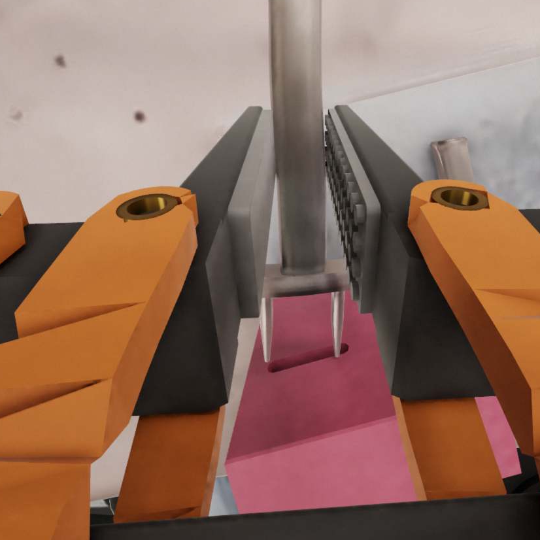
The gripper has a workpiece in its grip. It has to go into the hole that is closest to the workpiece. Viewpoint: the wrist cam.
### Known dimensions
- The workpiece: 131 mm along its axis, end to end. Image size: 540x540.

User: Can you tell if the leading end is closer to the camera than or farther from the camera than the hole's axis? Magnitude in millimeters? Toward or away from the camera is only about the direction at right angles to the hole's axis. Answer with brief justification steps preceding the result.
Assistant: Leading end at (302, 358), hole at (308, 357)
Gap along the axis ≈ 3.0 mm
Pushed straight in, it lands at (304, 366)
Its miss has a component of 7.2 px closer to the camera
Scale that way ≈ 1.56 px/mm
Offset = 7.2 / 1.56 = 4.6 mm
Answer: closer, 4.6 mm
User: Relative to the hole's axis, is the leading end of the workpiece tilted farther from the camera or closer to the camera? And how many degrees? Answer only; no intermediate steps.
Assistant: farther, 7°
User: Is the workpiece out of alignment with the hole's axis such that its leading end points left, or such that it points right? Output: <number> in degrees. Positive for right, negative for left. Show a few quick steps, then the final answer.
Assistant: Leading end at (302, 358)
50 mm back along its center line: (297, 220)
If it were straight, that would be at (265, 222)
The difference has a component of 31.1 px right
At about 3.07 px/mm, that's 31.1 / 3.07 = 10.1 mm
Its back end leans asin(10.1 / 50) = 12° that way, so its leading end points left
Answer: -12
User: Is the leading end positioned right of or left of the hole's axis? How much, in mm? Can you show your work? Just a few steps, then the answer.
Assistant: Leading end at (302, 358), hole at (308, 357)
Gap along the axis ≈ 3.0 mm
Pushed straight in, it lands at (304, 366)
Its miss has a component of 6.0 px left
Scale that way ≈ 2.84 px/mm
Offset = 6.0 / 2.84 = 2.1 mm
Answer: left, 2.1 mm
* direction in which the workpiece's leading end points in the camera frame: [0.02, 0.98, 0.20]
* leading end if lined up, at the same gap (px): (306, 350)
